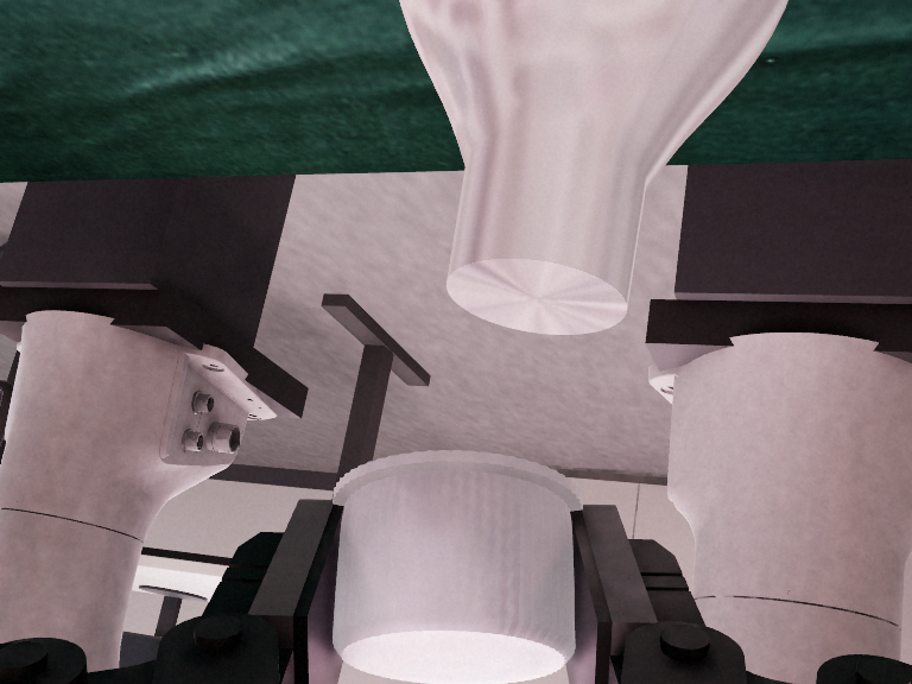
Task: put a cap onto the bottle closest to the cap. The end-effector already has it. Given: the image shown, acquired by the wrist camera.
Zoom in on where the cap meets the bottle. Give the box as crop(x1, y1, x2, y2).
crop(220, 134, 770, 684)
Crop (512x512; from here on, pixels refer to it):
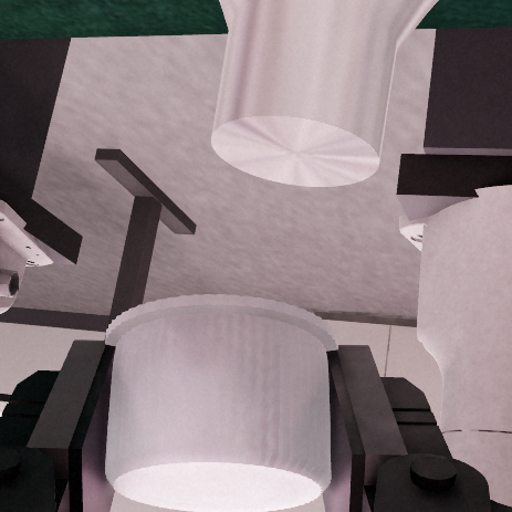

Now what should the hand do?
Tilt the cap's back end 8° to the left and 10° further from the camera, pivoting on its leading end. Move the cap 6.3 mm to the right and 6.5 mm nearer to the camera. Then push it straight on.

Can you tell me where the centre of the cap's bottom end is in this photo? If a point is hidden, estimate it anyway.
[221, 341]

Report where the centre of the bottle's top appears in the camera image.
[294, 154]

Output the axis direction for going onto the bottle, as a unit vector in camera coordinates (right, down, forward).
[0.17, -0.93, 0.33]

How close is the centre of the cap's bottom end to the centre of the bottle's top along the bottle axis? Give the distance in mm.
29.1 mm

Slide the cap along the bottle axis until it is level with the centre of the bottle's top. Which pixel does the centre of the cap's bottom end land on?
[252, 163]
